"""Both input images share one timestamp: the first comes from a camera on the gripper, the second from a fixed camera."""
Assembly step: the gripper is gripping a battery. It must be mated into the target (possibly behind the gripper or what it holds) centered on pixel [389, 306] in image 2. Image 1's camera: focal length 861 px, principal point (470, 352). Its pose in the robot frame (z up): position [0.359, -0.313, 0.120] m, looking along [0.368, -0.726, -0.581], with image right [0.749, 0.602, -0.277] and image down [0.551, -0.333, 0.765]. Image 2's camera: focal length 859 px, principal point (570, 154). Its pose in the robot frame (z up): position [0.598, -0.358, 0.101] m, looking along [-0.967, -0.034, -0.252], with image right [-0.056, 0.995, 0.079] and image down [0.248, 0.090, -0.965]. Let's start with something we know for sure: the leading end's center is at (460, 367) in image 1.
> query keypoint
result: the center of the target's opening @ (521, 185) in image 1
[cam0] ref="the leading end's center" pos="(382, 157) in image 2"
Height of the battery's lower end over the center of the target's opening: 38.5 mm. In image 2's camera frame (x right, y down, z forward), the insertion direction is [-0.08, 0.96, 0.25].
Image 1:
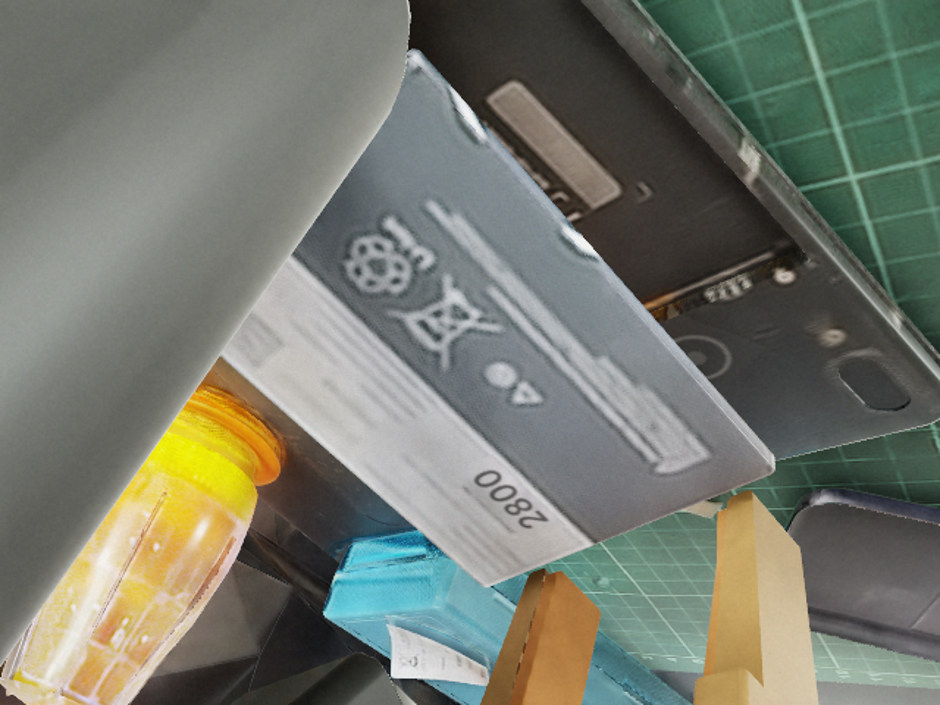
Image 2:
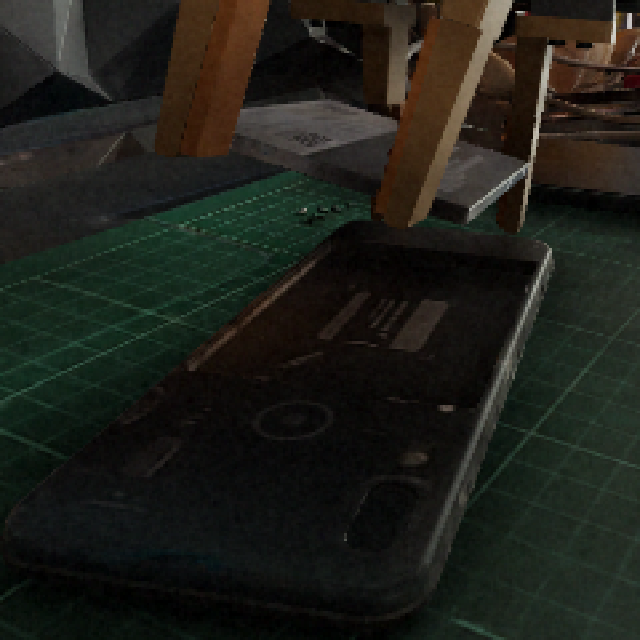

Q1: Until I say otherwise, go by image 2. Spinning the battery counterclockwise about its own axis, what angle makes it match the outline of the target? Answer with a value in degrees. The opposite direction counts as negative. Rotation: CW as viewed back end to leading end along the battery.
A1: 1

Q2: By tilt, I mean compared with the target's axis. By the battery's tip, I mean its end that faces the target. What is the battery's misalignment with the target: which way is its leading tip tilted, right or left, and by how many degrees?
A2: Left, 14 degrees

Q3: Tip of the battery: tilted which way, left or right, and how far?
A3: 14° to the left

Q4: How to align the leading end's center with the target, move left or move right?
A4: Right

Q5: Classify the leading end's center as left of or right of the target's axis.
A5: Left

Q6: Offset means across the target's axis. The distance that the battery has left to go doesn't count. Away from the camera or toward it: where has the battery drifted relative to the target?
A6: Toward it

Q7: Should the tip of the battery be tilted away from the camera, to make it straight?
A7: Yes

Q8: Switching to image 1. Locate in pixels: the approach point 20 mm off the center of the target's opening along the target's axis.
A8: (491, 266)

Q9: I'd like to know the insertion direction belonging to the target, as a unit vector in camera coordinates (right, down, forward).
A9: [0.28, -0.77, 0.58]

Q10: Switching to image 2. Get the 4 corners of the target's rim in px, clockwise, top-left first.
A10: (179, 369), (330, 237), (538, 262), (477, 409)

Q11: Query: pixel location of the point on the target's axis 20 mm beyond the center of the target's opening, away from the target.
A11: (391, 230)

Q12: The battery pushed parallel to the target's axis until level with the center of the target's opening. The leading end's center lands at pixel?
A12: (378, 309)

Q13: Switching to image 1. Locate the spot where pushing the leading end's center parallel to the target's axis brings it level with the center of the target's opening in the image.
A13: (522, 199)
